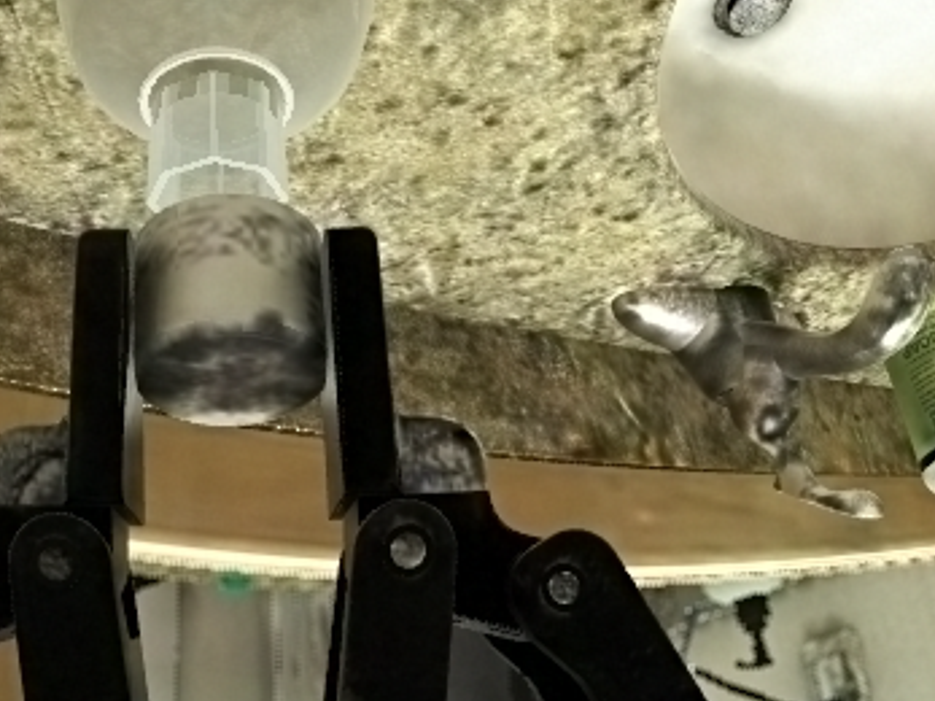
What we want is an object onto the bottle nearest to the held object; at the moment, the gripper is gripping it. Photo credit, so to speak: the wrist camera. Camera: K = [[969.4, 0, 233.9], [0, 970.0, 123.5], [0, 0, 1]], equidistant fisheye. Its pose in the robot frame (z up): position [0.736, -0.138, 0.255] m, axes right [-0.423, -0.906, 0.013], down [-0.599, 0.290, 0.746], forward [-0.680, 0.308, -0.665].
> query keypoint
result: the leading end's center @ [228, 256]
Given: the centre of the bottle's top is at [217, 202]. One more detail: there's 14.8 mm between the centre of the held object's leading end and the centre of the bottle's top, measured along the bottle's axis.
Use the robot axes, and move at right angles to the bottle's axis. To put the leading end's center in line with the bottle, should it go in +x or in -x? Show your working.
Move right ≈ -1.7 mm, along [-0.43, -0.90, 0.00]
Move away from the camera ≈ 6.0 mm, along [-0.90, 0.43, 0.00]
x: -1.7 × -0.43 + 6.0 × -0.9 = -4.7 mm
Answer: -x
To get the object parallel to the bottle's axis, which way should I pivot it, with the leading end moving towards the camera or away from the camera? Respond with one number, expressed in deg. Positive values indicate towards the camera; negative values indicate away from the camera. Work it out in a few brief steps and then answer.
If it were straight, the object would be seen about 56° from end-on
It's seen about 52° from end-on
Its tail end leans 56 - 52 = 4° towards the camera, so its leading end points away from the camera
Answer: +4
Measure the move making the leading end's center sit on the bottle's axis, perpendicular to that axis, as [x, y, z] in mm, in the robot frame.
[-4.7, 4.1, 0.0]
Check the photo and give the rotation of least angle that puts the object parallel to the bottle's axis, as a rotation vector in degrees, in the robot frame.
[-2, -4, 0]
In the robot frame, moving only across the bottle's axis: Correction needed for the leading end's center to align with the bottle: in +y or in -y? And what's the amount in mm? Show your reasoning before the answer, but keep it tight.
Move right ≈ -1.7 mm, along [-0.43, -0.90, 0.00]
Move away from the camera ≈ 6.0 mm, along [-0.90, 0.43, 0.00]
y: -1.7 × -0.9 + 6.0 × 0.43 = 4.1 mm
Answer: +y, 4.1 mm
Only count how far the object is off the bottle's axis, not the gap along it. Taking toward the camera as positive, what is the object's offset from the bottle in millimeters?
6.0 mm
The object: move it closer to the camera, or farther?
Farther
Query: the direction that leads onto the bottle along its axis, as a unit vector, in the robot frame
[0.00, 0.00, -1.00]
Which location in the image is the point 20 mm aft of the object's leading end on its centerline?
[230, 370]
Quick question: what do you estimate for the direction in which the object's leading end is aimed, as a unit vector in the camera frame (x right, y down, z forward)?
[-0.02, -0.70, 0.72]
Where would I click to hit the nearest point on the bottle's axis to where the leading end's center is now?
[217, 278]
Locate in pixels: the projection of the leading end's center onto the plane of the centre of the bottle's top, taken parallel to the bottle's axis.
[227, 179]
